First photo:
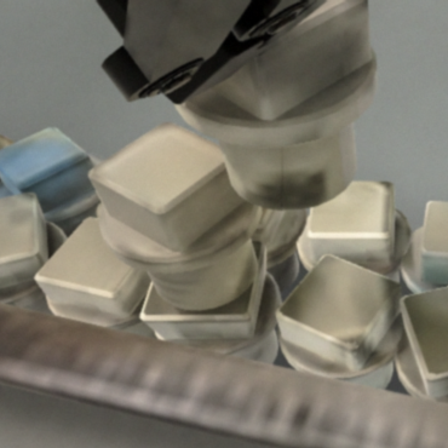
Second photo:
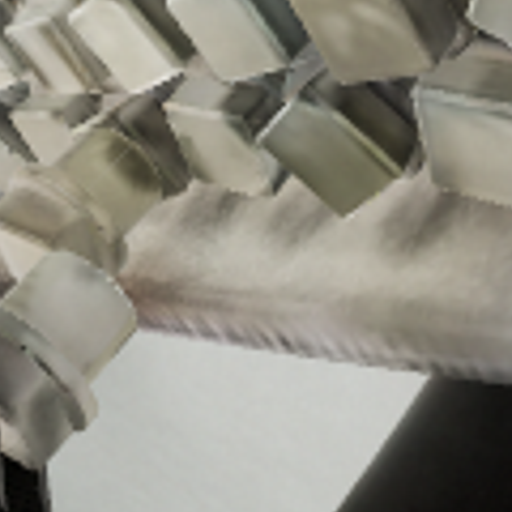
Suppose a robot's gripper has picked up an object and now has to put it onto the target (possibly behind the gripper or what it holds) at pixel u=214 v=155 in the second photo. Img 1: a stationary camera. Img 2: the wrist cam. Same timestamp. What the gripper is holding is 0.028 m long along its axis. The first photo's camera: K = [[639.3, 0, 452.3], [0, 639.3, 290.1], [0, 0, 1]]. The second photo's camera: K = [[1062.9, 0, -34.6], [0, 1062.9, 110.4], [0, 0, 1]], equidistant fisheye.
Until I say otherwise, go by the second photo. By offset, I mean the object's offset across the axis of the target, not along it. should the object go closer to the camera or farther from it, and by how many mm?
closer to the camera, 3.9 mm

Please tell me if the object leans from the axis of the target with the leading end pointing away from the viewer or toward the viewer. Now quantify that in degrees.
0°

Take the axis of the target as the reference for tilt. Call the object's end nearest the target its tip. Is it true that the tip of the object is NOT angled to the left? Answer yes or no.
no

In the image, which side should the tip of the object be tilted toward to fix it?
Right

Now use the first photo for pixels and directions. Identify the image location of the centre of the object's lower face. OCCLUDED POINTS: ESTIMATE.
[294, 171]

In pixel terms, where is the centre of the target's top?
[339, 294]

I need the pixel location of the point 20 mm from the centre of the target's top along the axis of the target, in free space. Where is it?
[327, 220]

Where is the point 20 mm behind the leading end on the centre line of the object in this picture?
[272, 55]

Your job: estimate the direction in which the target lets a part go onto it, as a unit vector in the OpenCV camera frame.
[-0.04, 0.64, 0.77]

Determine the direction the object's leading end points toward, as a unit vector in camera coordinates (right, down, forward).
[-0.05, 0.62, 0.78]

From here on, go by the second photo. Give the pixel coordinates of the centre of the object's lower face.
[92, 290]

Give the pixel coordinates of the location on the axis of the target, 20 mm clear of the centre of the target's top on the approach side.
[143, 232]

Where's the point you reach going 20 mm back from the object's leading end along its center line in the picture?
[12, 379]

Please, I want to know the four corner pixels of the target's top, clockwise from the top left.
[158, 105], [240, 122], [270, 204], [190, 184]

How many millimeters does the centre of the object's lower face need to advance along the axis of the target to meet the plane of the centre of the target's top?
31.9 mm

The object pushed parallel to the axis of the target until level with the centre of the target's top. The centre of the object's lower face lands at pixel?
[207, 164]

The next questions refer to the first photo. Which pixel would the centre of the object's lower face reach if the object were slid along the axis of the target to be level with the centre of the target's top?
[319, 299]

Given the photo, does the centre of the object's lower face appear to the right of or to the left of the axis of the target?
Left

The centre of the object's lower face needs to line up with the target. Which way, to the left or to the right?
Right
